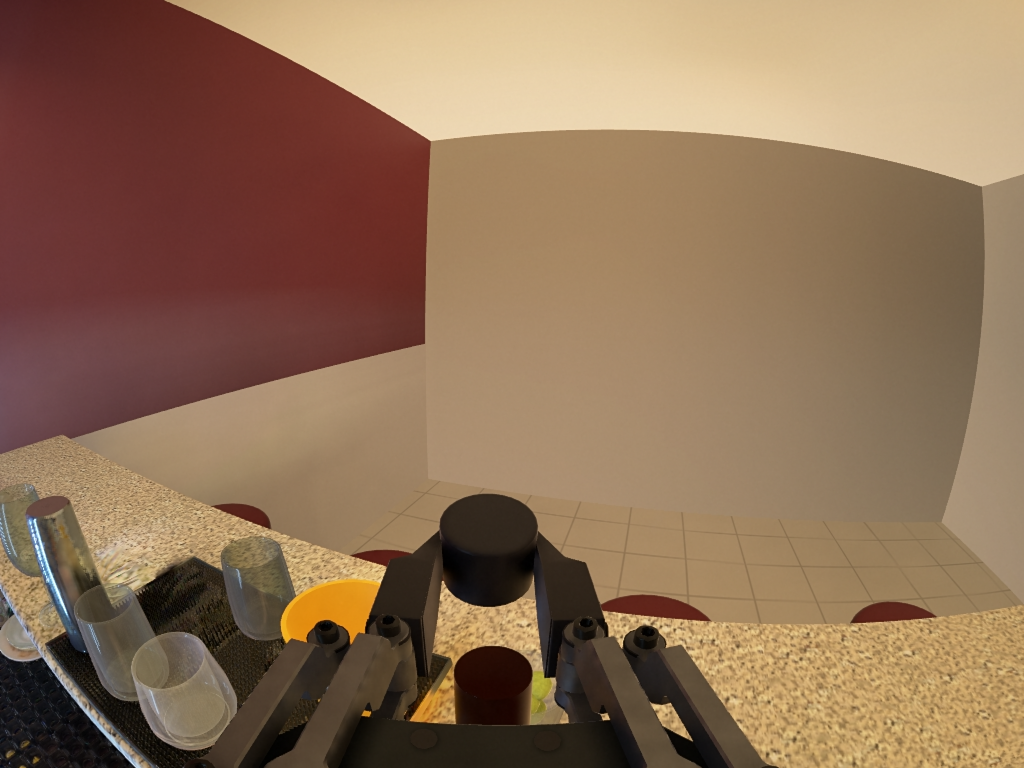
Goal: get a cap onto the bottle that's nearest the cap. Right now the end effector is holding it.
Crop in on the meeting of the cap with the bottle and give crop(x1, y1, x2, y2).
crop(360, 478, 650, 768)
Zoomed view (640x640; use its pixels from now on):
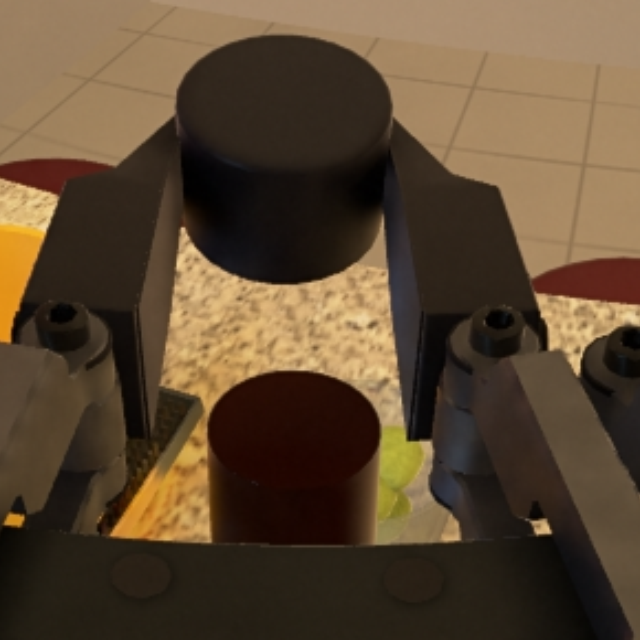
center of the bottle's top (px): (294, 424)
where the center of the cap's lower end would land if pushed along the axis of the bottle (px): (282, 364)

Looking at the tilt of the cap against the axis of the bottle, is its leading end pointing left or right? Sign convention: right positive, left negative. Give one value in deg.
0
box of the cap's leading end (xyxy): [183, 144, 381, 284]
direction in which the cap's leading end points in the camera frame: [-0.04, 0.92, 0.38]

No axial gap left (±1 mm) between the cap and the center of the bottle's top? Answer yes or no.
no
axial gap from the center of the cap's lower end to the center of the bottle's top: 33.5 mm
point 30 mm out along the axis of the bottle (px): (295, 286)
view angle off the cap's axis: 44°
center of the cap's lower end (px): (282, 210)

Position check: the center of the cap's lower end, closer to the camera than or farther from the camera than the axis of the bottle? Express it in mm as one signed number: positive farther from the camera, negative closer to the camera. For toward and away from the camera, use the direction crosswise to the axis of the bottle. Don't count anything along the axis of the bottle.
14.8

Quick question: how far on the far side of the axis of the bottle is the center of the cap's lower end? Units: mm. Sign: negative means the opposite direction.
14.8

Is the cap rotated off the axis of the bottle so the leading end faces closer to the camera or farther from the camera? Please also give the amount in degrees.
farther, 11°
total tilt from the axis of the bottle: 11°
